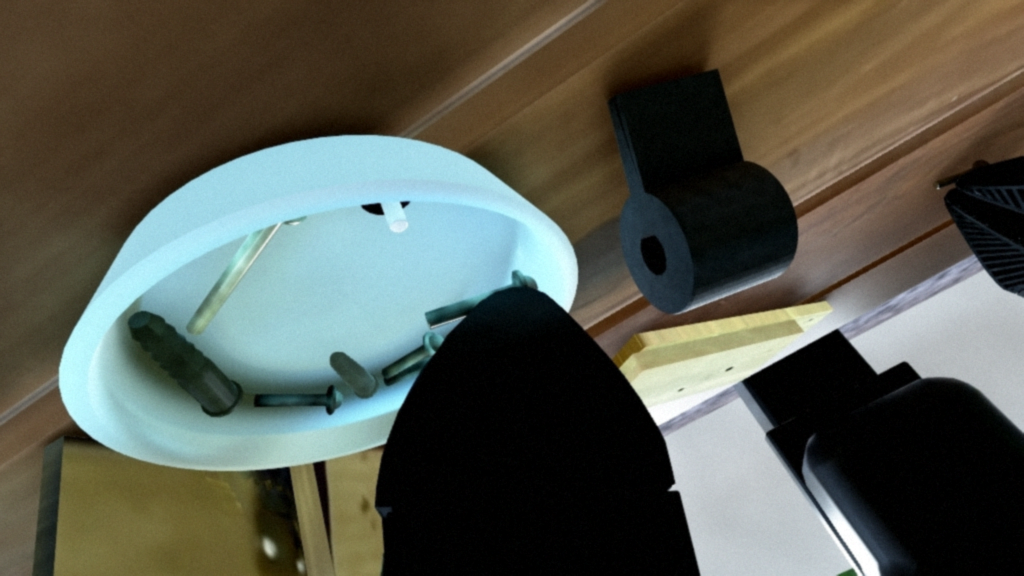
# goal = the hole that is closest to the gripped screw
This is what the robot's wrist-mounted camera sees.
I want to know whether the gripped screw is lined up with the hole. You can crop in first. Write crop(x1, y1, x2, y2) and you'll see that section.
crop(300, 40, 730, 470)
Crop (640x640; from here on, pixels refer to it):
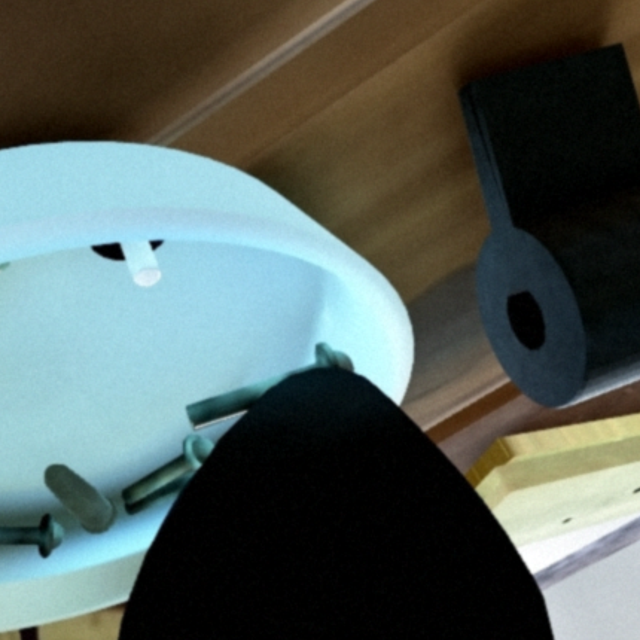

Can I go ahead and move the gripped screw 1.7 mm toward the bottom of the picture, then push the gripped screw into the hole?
Yes. It's already straight, so go ahead.

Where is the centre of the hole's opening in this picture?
(525, 318)

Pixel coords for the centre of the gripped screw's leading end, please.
(352, 364)

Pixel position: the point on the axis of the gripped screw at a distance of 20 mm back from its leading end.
(209, 411)

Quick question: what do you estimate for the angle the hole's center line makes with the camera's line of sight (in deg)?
61 deg

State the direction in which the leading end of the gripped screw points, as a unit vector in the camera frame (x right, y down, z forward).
[0.92, -0.31, 0.24]

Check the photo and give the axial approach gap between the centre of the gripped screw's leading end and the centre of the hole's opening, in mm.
26.5 mm

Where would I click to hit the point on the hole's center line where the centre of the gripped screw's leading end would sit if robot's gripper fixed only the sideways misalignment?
(355, 376)

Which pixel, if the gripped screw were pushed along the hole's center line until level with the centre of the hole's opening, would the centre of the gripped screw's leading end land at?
(522, 306)
